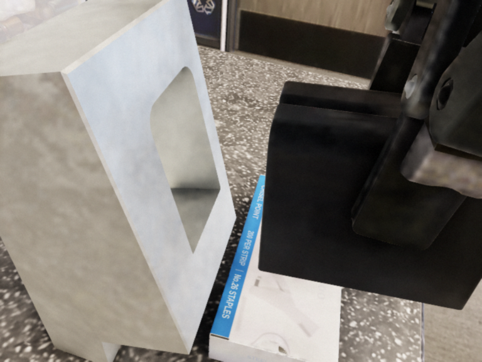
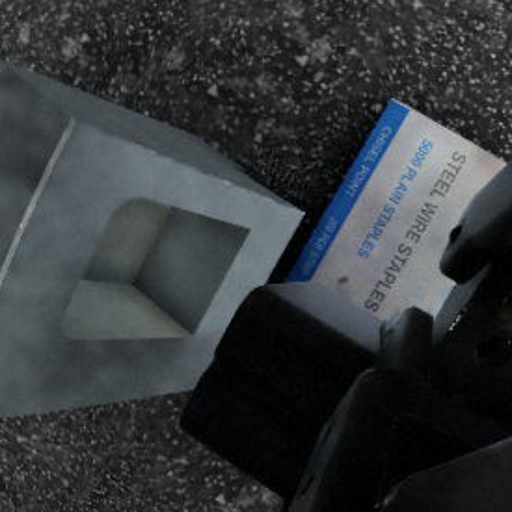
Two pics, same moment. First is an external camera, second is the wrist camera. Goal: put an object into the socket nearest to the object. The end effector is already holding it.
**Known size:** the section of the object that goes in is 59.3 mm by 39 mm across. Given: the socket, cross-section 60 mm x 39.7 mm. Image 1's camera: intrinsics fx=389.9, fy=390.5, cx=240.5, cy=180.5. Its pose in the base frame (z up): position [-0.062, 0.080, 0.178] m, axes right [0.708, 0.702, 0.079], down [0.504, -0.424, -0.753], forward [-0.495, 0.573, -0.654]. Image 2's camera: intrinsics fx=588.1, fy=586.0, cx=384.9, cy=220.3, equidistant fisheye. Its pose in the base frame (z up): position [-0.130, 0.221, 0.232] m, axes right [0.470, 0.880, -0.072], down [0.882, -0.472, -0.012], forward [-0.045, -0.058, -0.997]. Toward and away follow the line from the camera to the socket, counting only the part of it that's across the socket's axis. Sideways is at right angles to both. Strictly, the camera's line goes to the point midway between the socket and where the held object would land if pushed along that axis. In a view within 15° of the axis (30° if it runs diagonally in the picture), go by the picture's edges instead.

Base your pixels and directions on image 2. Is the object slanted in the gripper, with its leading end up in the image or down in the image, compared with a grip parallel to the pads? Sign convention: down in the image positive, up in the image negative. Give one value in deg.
0
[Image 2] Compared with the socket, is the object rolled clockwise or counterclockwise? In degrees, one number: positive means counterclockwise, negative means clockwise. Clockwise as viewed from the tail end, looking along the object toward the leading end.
-2
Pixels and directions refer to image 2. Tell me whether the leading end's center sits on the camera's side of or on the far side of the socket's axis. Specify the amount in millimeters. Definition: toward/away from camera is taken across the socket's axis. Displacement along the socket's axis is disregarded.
Far side, 5.7 mm
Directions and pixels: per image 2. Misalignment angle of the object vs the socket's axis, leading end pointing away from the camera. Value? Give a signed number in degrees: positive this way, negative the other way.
-10
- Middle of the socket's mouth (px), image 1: (191, 159)
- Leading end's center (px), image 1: (270, 174)
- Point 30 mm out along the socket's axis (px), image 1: (270, 159)
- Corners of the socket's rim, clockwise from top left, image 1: (189, 60), (220, 188), (193, 254), (144, 112)
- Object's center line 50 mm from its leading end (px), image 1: (417, 196)
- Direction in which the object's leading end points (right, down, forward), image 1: [-0.98, -0.15, 0.16]
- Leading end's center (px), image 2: (250, 345)
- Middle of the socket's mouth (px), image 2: (162, 277)
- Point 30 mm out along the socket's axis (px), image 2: (243, 342)
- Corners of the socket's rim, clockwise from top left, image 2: (122, 191), (251, 229), (192, 336), (52, 340)
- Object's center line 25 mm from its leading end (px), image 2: (333, 398)
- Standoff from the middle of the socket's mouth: 29.4 mm
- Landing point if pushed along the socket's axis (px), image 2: (172, 284)
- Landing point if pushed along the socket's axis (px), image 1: (193, 173)
